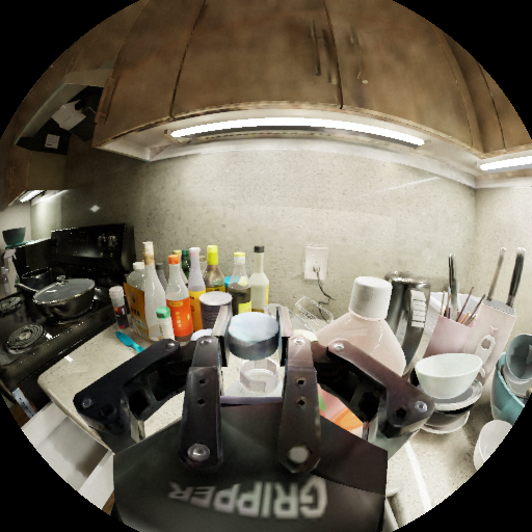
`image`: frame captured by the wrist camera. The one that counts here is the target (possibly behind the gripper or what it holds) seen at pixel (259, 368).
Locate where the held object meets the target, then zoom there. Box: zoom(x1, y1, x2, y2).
zoom(200, 300, 310, 410)
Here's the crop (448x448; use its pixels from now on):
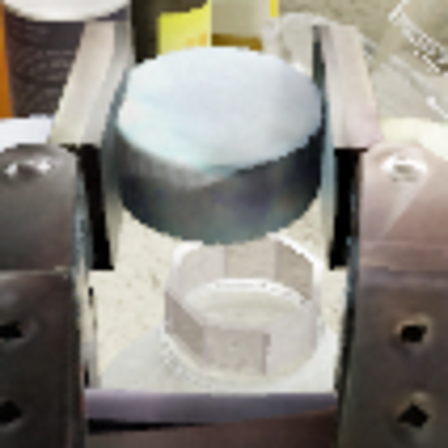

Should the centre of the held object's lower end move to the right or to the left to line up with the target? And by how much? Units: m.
Right, 0.005 m

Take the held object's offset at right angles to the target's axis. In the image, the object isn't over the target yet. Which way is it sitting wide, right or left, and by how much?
Left, 5 mm

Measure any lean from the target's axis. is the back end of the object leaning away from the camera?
no

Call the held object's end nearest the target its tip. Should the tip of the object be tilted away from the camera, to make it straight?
No

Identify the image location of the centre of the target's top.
[245, 276]

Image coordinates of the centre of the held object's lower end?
[216, 174]

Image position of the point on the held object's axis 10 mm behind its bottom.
[216, 123]

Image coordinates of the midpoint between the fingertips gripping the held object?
[218, 76]

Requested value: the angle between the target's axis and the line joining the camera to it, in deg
48°

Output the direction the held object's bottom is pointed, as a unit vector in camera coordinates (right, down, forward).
[-0.03, 0.95, 0.31]

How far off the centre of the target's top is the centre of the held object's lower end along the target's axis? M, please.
0.020 m

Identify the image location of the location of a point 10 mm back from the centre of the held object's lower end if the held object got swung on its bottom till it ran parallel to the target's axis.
[217, 120]

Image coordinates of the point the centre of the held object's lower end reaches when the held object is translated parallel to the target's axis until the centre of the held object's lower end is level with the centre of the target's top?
[216, 268]
